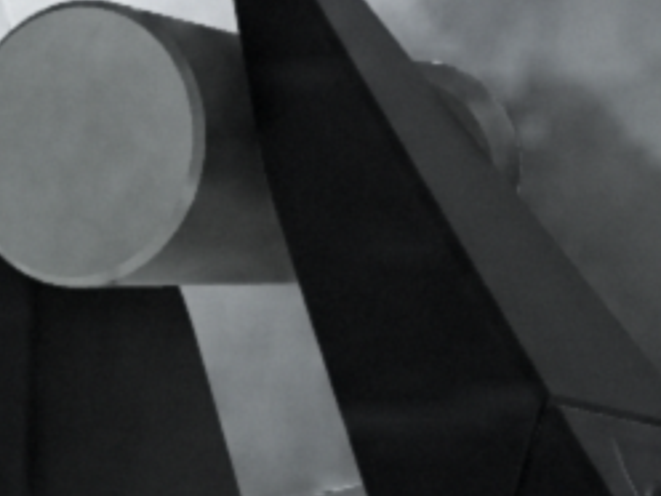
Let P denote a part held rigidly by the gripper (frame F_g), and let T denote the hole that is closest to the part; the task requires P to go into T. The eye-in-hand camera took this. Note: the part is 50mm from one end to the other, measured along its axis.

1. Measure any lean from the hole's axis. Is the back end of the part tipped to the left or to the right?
left

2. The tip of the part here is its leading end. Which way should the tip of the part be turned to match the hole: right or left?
Left

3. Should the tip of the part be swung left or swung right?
It should be swung left.

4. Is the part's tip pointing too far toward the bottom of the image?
Yes
